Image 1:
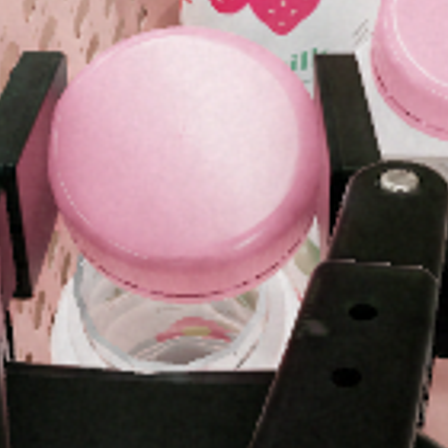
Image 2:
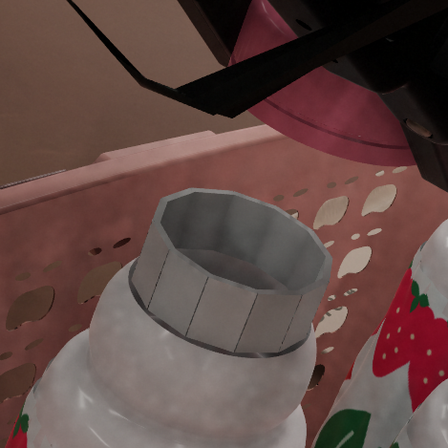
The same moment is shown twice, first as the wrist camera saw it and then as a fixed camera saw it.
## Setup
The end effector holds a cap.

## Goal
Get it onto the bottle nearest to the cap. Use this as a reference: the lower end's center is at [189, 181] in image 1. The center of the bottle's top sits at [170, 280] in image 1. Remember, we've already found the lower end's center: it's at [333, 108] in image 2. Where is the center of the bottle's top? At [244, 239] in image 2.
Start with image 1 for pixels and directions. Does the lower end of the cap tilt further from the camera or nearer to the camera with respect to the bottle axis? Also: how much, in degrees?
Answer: Nearer, 1°

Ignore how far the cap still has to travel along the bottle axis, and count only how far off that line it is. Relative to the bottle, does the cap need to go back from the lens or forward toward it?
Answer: Forward toward the lens, 7 mm.

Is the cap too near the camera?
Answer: No

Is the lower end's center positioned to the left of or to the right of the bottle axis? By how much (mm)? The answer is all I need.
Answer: Right, 5 mm

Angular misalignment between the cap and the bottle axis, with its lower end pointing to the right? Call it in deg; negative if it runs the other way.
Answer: 1
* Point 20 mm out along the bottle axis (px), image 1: [164, 243]
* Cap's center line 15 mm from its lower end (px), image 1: [183, 141]
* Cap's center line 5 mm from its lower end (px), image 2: [342, 83]
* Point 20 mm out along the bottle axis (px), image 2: [280, 146]
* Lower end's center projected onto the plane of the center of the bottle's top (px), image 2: [282, 237]
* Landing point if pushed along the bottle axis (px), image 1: [194, 241]
